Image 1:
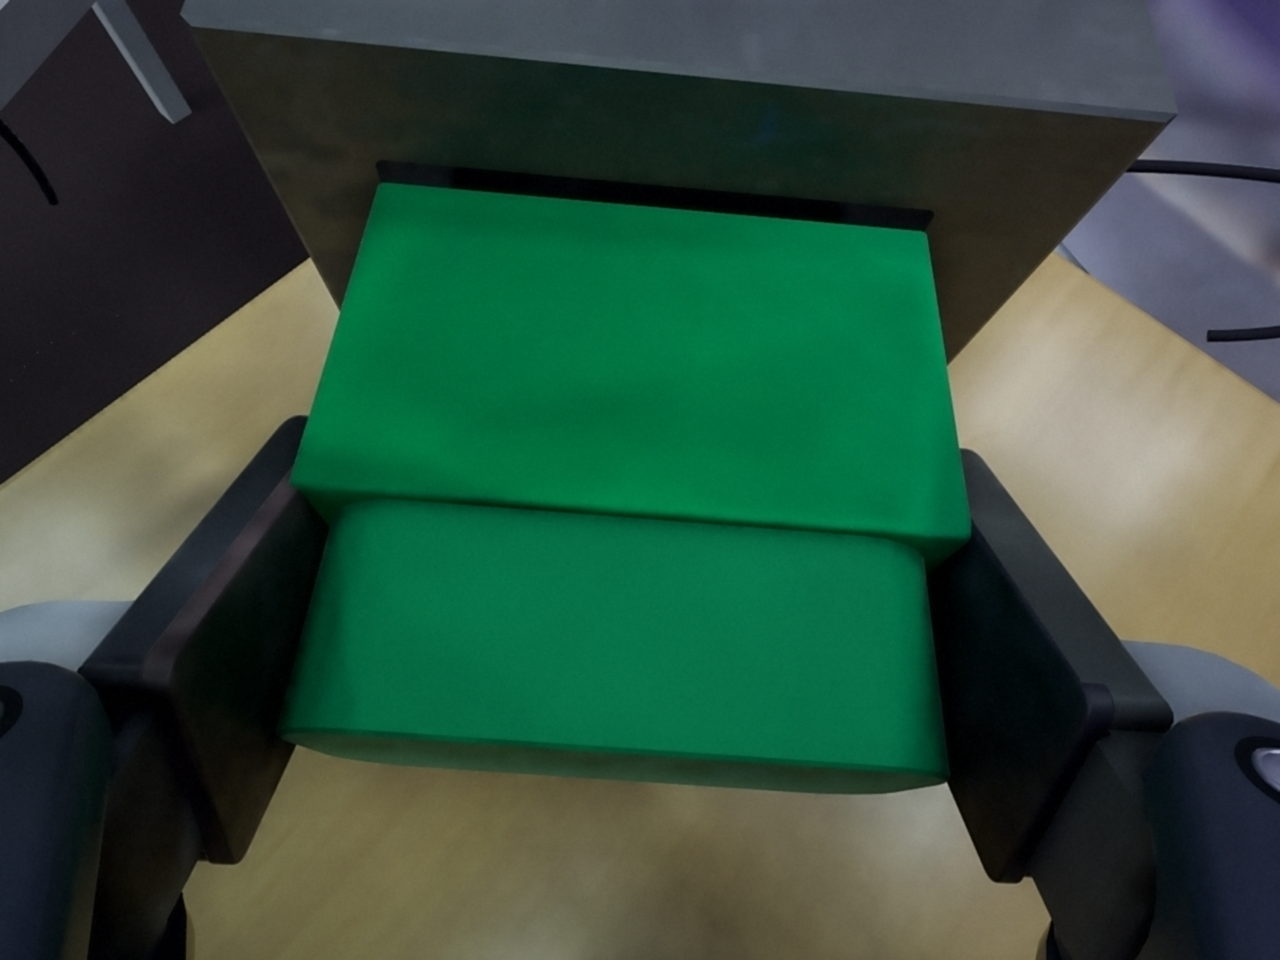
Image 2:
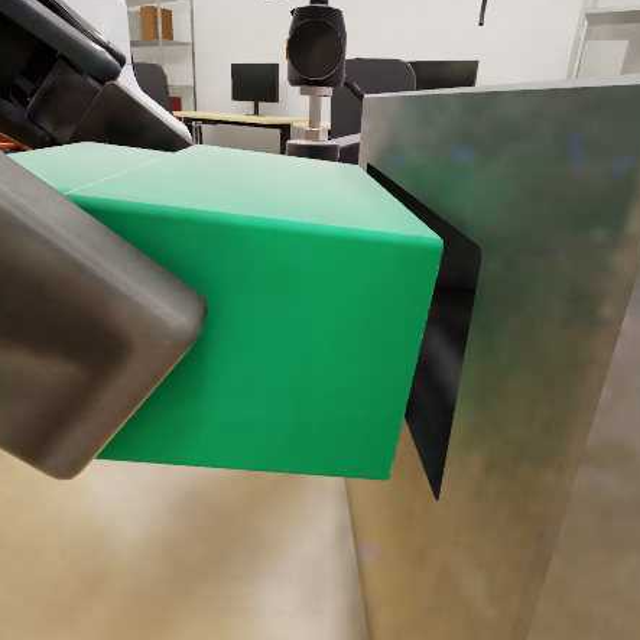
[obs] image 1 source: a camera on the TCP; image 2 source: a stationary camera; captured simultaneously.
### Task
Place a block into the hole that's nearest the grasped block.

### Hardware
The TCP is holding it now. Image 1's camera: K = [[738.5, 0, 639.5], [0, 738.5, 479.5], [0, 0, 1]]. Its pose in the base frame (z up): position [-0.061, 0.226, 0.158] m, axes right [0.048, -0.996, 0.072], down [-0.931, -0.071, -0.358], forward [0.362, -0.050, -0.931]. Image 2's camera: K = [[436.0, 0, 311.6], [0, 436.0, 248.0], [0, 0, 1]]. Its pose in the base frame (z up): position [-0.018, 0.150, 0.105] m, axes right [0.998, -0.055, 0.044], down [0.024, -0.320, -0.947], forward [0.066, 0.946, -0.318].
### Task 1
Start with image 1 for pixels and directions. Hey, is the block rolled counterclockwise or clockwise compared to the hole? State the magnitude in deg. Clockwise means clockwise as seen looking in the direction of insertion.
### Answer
1 degree counterclockwise
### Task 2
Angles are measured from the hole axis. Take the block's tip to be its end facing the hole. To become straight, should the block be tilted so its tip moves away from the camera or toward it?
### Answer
It should be tilted so its tip moves toward the camera.
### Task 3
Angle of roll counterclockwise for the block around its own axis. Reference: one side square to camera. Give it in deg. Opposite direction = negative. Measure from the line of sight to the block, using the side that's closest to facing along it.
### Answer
-1
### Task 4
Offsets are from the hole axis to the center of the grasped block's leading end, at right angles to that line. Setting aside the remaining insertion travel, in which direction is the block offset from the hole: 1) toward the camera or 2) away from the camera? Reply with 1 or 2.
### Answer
1
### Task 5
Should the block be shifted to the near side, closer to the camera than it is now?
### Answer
No
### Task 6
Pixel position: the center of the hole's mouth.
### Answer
[648, 274]
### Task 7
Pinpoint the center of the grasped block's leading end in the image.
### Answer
[646, 297]
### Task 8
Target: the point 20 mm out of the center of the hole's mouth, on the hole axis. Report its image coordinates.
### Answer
[641, 407]
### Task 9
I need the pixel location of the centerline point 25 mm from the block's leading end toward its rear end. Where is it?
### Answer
[634, 465]
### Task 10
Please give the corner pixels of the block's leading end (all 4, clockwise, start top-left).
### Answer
[375, 180], [929, 230], [845, 383], [429, 348]
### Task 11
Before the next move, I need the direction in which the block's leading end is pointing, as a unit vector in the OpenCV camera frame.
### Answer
[0.06, -0.89, 0.45]
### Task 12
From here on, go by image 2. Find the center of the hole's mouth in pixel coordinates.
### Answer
[391, 278]
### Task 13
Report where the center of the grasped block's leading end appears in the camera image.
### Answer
[368, 273]
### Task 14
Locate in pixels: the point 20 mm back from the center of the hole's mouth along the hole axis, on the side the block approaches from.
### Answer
[279, 275]
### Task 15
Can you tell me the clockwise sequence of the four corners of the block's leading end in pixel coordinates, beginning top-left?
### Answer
[357, 164], [446, 241], [388, 485], [337, 285]
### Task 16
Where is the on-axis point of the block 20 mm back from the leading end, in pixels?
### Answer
[256, 260]
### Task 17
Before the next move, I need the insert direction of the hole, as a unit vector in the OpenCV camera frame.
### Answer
[1.00, 0.02, 0.07]
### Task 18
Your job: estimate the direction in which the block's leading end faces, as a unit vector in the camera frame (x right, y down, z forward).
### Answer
[0.99, 0.11, 0.08]
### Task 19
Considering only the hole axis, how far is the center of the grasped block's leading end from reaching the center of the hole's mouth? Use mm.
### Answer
4.2 mm
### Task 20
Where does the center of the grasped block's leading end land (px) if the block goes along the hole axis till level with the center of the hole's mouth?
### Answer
[391, 273]
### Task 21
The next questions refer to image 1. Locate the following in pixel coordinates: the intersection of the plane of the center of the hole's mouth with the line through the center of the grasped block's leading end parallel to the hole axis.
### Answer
[647, 270]
